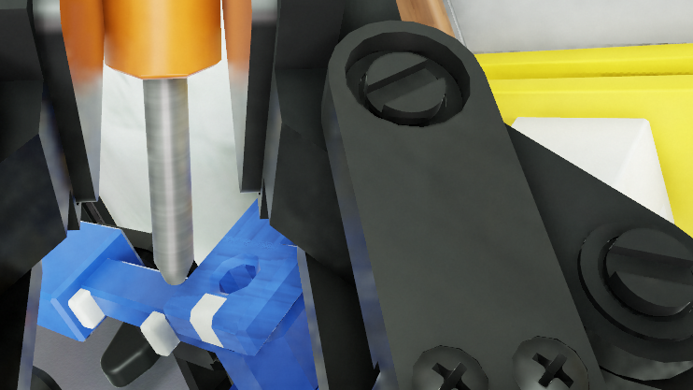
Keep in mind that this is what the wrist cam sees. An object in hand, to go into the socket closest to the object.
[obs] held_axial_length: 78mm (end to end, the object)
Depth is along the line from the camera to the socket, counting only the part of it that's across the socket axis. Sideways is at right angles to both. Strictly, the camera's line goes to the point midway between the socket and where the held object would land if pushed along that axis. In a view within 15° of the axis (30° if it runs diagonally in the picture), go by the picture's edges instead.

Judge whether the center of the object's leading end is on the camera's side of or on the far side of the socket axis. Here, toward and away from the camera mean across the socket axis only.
camera's side

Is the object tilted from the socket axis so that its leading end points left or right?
left

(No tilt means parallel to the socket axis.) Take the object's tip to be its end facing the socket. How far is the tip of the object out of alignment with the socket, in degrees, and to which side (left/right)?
23 degrees, left
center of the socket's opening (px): [234, 274]
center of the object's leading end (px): [175, 280]
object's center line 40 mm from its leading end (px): [162, 27]
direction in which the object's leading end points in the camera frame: [0.00, 0.91, 0.42]
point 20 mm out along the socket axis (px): [180, 179]
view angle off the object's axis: 54°
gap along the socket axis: 8.2 mm
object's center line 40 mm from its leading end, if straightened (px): [37, 58]
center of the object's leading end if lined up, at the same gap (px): [213, 236]
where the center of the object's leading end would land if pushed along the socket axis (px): [198, 318]
